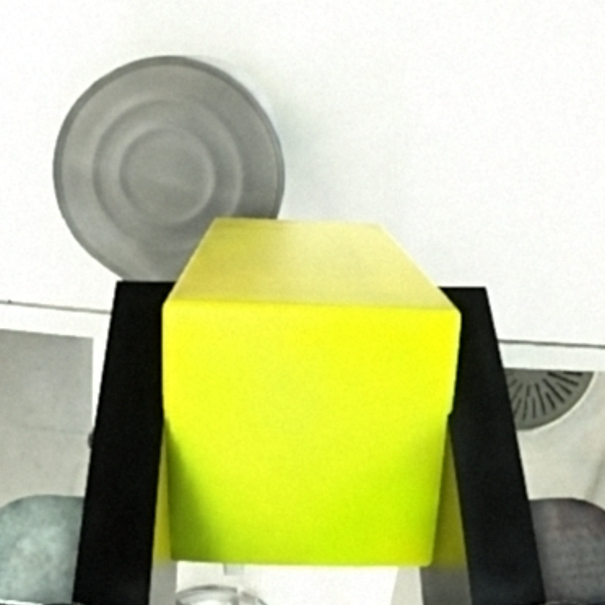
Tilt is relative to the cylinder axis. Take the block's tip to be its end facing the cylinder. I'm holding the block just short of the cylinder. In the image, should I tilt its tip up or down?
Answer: Up
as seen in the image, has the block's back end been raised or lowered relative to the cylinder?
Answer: it's been raised.
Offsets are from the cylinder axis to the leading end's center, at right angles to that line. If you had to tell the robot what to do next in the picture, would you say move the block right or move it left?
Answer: I'd say move it left.
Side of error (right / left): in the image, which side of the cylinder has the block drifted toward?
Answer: Right
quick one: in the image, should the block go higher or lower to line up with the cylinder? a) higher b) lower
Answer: a
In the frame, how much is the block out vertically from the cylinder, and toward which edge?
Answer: 20 mm, toward the bottom edge
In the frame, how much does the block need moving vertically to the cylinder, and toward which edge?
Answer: 20 mm, toward the top edge
